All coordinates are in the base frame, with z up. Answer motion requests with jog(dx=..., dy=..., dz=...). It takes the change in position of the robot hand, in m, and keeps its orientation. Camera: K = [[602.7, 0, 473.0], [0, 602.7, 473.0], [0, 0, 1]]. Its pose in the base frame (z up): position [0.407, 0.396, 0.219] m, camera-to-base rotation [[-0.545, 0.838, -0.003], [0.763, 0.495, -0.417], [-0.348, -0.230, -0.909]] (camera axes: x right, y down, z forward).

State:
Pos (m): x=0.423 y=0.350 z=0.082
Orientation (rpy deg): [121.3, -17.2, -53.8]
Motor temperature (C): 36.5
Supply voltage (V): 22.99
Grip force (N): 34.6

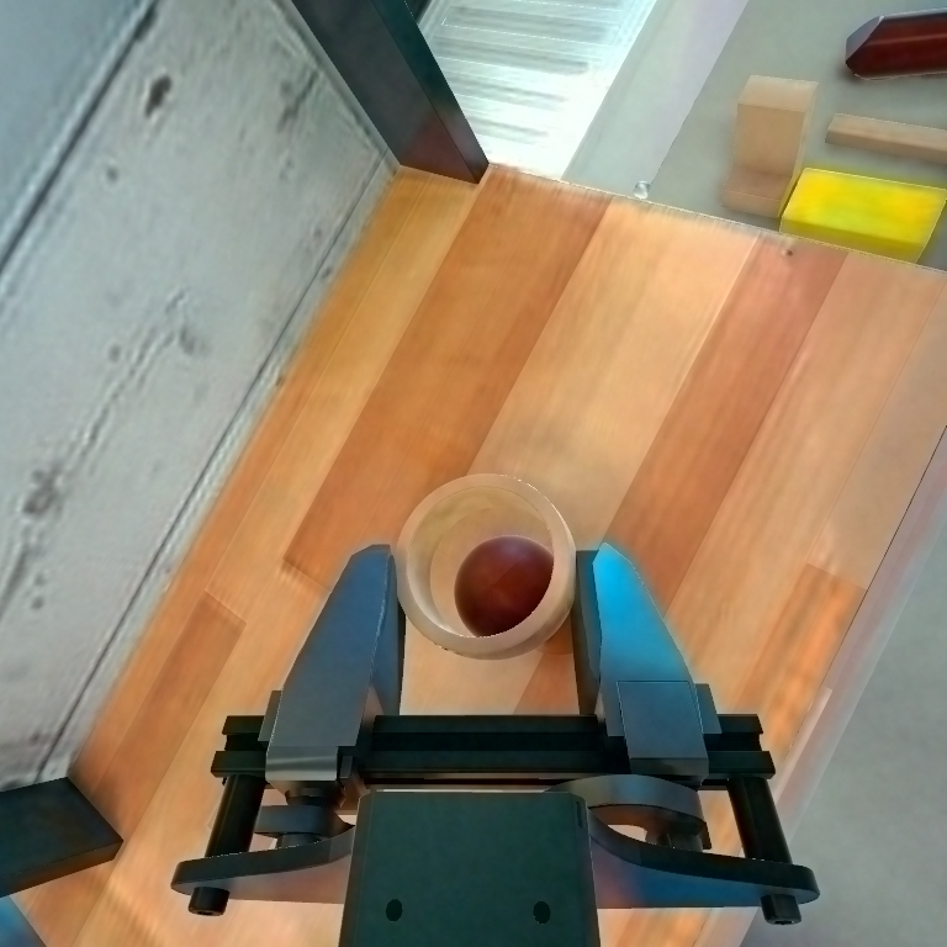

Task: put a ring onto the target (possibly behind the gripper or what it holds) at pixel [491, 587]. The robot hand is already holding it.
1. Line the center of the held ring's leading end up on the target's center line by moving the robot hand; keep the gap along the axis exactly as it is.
jog(dx=0.004, dy=0.000, dz=0.000)
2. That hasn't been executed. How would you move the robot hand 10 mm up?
jog(dx=0.000, dy=0.000, dz=0.010)
